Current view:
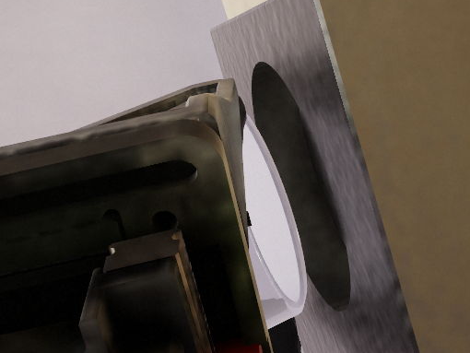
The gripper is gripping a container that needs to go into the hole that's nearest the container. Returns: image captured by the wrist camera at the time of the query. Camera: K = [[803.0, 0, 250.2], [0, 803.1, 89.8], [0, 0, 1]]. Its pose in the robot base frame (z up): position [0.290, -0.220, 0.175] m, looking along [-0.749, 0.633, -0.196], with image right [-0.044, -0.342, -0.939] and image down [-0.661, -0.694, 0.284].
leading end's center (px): (264, 203)
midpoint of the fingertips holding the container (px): (204, 215)
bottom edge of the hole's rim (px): (338, 311)
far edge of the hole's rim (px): (273, 193)
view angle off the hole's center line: 78°
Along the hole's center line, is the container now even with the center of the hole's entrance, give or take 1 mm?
no
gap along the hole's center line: 4.2 mm
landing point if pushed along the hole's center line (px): (281, 198)
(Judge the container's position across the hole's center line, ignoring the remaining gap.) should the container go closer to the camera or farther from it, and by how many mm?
closer to the camera, 20.4 mm
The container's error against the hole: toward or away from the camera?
Away
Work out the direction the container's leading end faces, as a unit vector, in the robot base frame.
[-0.02, 0.03, -1.00]
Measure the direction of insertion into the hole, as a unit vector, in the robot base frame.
[0.00, 0.00, -1.00]
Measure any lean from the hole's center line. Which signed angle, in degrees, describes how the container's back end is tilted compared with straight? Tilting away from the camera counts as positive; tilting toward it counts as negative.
-2°
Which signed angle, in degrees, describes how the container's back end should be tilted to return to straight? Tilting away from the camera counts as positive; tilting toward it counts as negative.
+2°
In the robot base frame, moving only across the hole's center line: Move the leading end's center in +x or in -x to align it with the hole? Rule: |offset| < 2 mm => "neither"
+x
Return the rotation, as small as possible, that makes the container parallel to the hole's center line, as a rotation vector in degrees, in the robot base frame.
[-1, -1, 0]
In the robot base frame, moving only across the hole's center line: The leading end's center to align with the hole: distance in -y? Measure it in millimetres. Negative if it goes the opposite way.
9.5
